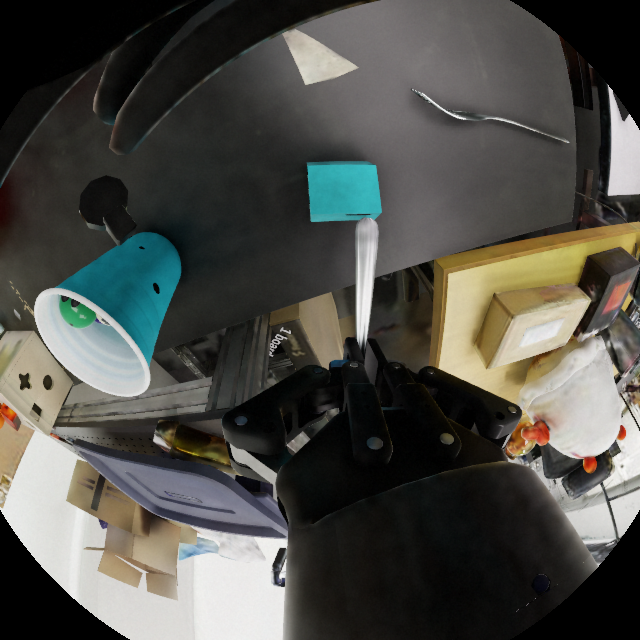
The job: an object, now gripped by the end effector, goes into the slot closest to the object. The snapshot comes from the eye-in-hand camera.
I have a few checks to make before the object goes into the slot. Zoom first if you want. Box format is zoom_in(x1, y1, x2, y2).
zoom_in(310, 190, 420, 300)
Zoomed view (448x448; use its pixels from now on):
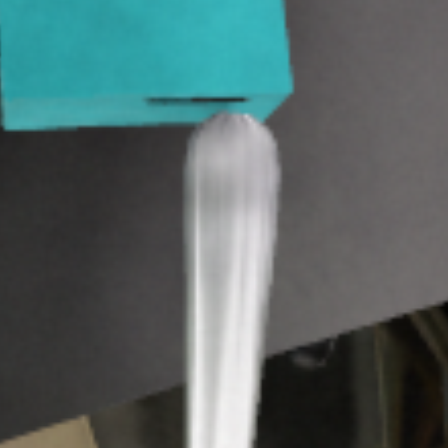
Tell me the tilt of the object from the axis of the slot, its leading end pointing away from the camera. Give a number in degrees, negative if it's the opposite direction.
-1
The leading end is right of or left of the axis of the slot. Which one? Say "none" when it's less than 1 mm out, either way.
right
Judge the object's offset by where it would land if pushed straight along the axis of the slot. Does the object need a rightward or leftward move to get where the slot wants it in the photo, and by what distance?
Leftward, 6.0 mm
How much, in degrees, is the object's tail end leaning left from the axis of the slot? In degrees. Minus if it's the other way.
6
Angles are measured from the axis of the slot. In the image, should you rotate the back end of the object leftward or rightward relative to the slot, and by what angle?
Rightward, 6°
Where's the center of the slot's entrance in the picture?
[194, 100]
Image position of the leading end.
[233, 113]
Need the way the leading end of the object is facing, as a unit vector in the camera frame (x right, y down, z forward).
[0.03, -0.99, -0.17]
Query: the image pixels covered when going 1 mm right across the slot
6.3
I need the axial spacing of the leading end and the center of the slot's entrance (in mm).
2.5 mm
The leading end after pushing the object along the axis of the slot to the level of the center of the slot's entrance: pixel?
[232, 98]
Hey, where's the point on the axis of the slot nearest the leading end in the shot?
[196, 115]
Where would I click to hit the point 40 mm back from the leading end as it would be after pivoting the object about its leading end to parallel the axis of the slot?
[253, 363]
